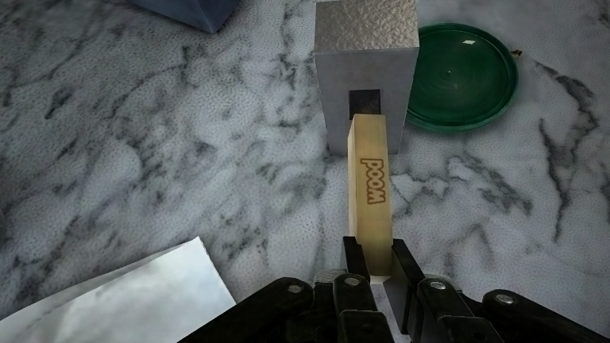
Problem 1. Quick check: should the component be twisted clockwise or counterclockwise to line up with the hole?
counterclockwise
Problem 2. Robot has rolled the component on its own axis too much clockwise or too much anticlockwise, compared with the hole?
clockwise
